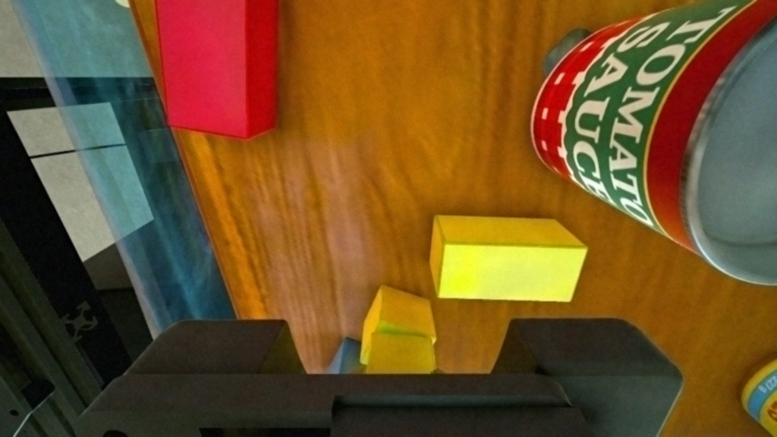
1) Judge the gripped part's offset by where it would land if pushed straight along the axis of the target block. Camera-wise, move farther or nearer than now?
Nearer

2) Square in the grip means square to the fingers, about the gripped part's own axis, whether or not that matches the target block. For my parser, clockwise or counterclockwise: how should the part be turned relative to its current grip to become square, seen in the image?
counterclockwise

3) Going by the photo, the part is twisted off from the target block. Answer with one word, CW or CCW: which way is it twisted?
CCW

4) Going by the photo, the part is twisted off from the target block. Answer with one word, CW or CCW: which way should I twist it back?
CW

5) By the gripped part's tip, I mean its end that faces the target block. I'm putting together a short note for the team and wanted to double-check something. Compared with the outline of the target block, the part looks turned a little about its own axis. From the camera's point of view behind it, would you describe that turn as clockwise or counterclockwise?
Counterclockwise
